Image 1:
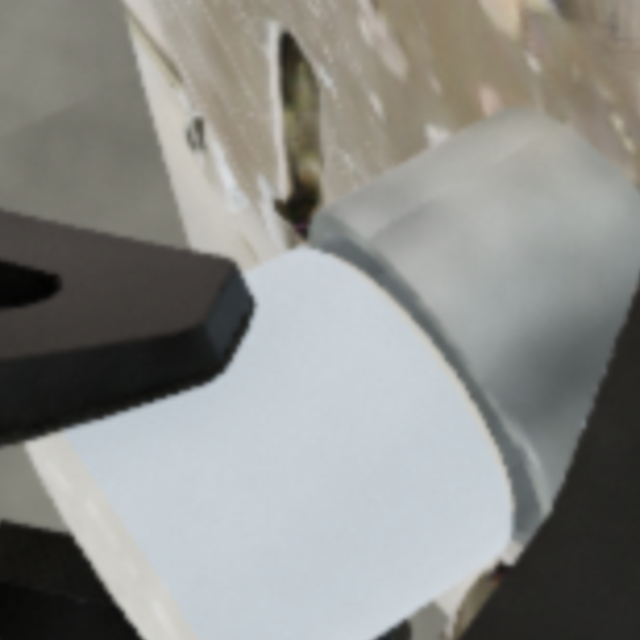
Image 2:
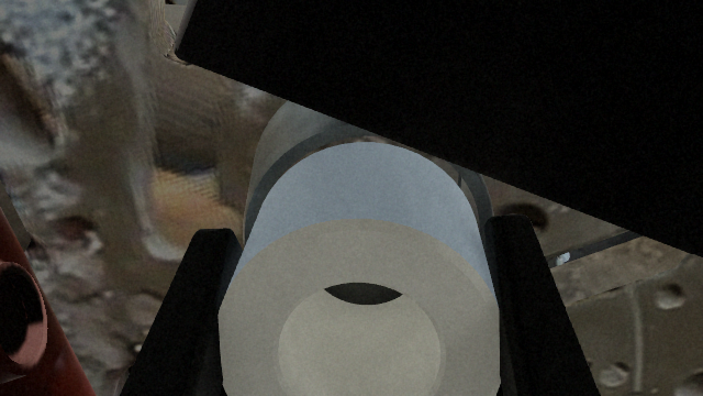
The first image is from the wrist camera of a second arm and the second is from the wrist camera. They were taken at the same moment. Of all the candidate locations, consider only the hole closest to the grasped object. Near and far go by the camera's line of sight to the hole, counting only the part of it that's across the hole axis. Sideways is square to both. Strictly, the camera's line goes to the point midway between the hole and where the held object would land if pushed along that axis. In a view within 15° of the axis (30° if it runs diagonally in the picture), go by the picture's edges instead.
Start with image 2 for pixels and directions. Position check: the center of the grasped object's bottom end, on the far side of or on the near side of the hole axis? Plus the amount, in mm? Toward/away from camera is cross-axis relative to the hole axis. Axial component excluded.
near side, 0.2 mm

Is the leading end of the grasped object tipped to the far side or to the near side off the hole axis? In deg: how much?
far side, 7°

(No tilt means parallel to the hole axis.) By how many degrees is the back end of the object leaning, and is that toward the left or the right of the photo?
4°, toward the left.

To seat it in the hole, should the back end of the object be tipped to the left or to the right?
right
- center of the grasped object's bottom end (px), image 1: (398, 399)
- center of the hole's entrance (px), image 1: (423, 388)
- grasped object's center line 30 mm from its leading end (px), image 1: (129, 552)
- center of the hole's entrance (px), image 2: (369, 238)
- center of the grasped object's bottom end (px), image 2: (366, 246)
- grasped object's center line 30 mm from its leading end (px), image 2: (359, 348)
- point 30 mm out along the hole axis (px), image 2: (381, 359)
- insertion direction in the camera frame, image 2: [-0.03, -0.46, 0.89]
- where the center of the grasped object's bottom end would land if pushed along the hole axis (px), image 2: (365, 237)
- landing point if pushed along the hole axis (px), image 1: (422, 384)
